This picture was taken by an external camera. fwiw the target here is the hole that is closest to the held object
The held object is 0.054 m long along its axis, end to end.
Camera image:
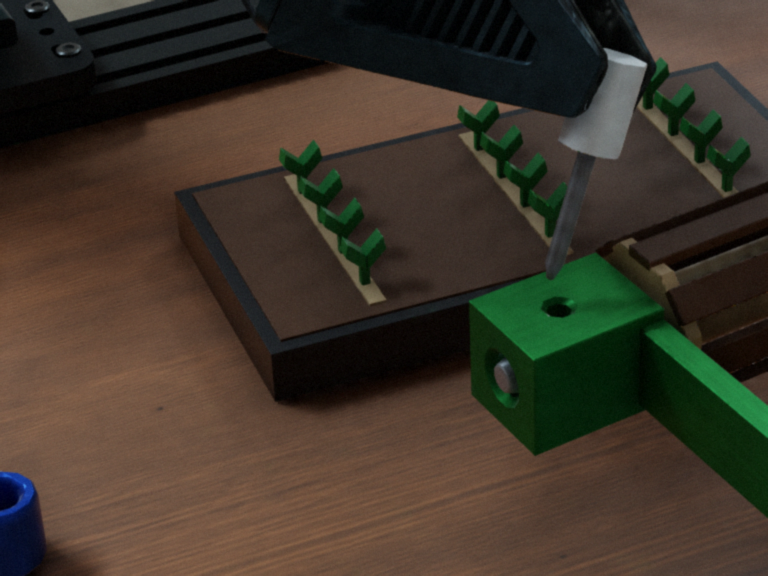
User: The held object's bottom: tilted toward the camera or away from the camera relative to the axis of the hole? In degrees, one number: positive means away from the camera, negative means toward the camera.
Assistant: -20
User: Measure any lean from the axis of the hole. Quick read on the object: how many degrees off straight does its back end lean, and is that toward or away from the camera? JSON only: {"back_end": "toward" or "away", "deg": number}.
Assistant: {"back_end": "away", "deg": 20}
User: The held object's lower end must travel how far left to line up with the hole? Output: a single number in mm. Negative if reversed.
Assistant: -2
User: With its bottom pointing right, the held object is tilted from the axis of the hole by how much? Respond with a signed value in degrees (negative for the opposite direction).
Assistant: -16
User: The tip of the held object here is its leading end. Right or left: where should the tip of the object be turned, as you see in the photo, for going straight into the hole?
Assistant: right
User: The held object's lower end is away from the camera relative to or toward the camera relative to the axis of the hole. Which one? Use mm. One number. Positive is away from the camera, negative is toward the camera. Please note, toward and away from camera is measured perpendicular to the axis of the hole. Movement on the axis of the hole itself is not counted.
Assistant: 2
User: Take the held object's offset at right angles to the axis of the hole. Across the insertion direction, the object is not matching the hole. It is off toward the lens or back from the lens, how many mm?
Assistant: Back from the lens, 2 mm.
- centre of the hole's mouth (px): (559, 307)
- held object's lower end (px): (549, 279)
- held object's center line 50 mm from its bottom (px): (611, 73)
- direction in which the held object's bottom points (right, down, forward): [-0.26, 0.93, 0.28]
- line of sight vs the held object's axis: 75°
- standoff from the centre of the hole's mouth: 7 mm
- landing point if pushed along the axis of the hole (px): (549, 302)
